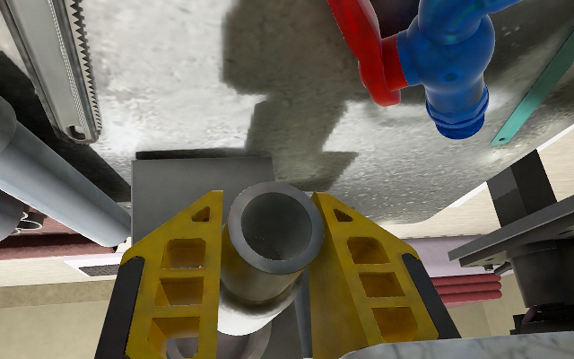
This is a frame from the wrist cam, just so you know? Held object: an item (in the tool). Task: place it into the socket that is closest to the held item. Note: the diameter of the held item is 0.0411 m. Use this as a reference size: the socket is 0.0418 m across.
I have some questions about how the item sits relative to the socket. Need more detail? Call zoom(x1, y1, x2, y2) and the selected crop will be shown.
zoom(140, 149, 350, 359)
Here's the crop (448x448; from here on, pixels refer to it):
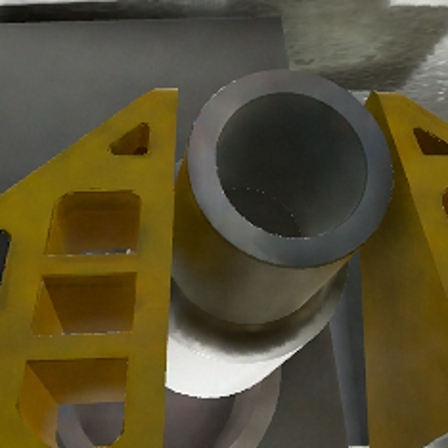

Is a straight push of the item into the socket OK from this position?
No. Tilt the item's back end 4 degrees down in the image, pivoting on its leading end. Shift the item 8 mm left and 15 mm down in the image. Then guide it straight in.
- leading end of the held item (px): x=210, y=301
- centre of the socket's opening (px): x=168, y=370
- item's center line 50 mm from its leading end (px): x=249, y=235
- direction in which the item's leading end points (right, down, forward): [-0.24, 0.48, 0.84]
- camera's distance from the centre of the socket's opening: 19.9 cm
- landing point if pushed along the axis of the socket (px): x=209, y=303
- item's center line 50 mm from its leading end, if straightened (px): x=248, y=256
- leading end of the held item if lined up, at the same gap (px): x=169, y=369
